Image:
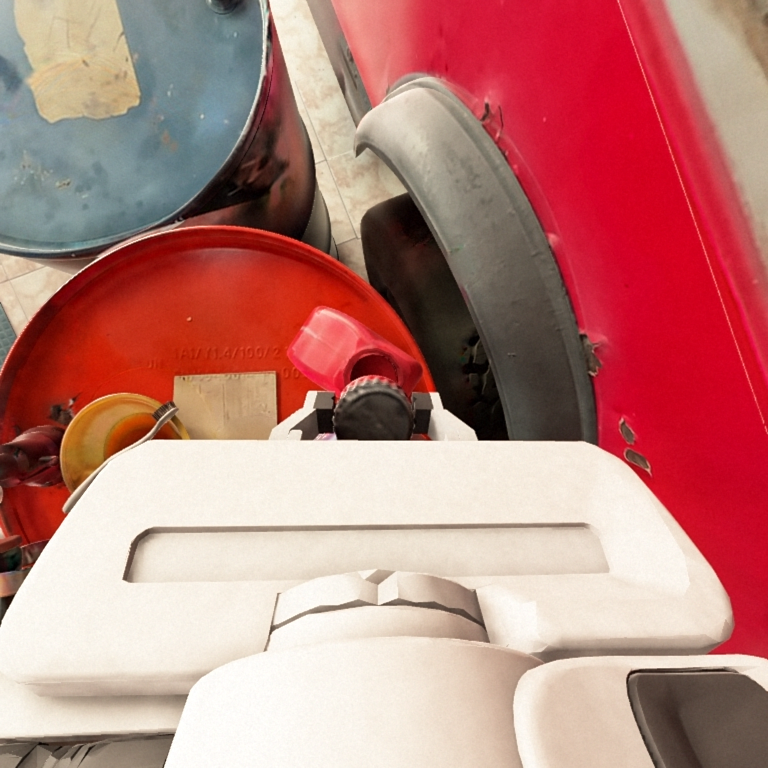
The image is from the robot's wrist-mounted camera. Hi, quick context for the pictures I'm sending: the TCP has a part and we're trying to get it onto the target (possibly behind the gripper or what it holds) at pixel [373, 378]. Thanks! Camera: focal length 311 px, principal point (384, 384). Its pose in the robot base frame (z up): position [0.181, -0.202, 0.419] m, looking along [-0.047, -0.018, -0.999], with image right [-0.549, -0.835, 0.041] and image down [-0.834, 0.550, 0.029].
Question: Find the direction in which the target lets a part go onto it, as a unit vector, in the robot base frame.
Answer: [0.00, 0.00, -1.00]

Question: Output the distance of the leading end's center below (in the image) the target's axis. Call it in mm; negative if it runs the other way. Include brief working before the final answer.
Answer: Leading end at (373, 413), target at (373, 378)
Gap along the axis ≈ 14.7 mm
Pushed straight on, it lands at (373, 410)
Its miss has a component of 32.1 px toward the bottom of the picture
Scale that way ≈ 1.58 px/mm
Offset = 32.1 / 1.58 = 20.3 mm
Answer: 20.3

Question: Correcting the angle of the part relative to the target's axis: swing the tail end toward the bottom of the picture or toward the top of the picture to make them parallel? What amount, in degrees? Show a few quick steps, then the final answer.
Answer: Leading end at (373, 413)
20 mm back along its center line: (373, 421)
If it were straight, that would be at (373, 417)
The difference has a component of 3.4 px toward the bottom of the picture
At about 1.9 px/mm, that's 3.4 / 1.9 = 1.8 mm
Its tail end leans asin(1.8 / 20) = 5° that way, so its leading end points toward the top of the picture
Answer: 5° up

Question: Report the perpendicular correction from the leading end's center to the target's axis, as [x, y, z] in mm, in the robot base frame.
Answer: [17.0, -11.1, 0.0]

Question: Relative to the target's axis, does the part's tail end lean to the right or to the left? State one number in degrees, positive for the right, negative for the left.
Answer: 0

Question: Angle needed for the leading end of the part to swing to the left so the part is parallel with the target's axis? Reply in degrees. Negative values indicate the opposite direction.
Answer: 0

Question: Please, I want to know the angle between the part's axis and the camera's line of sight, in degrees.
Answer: 12

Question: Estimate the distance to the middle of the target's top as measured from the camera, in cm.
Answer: 19.7 cm

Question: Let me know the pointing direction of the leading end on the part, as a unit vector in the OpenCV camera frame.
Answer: [-0.04, -0.12, 0.99]
